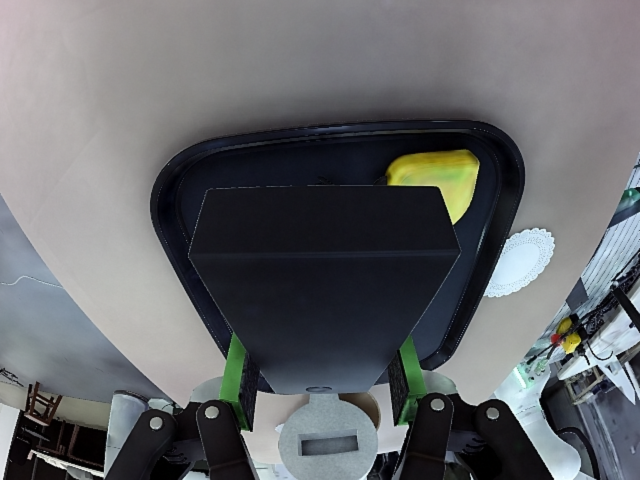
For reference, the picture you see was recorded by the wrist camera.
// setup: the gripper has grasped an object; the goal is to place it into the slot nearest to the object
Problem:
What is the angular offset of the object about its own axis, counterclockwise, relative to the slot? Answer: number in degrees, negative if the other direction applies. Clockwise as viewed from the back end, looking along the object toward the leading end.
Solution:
-4
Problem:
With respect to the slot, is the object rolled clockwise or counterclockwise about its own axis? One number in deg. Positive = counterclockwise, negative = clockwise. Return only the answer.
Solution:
-4
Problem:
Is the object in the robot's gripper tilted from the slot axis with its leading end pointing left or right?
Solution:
left
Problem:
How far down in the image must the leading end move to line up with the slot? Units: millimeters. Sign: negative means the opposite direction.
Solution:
+9.2
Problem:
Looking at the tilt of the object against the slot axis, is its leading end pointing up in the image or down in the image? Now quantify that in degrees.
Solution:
11 degrees up
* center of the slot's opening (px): [328, 443]
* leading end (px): [321, 378]
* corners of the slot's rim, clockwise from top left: [297, 434], [357, 428], [360, 450], [298, 456]
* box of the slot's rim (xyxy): [297, 428, 360, 456]
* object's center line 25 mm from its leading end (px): [321, 368]
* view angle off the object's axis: 13 degrees
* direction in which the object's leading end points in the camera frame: [0.00, 0.61, 0.79]
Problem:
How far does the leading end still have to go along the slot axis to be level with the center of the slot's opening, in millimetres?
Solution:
Can't tell exactly when looking along the axis: about 128 to 164 mm. A look from the side would help.
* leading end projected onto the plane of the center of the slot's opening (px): [333, 434]
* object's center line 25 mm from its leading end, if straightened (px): [318, 360]
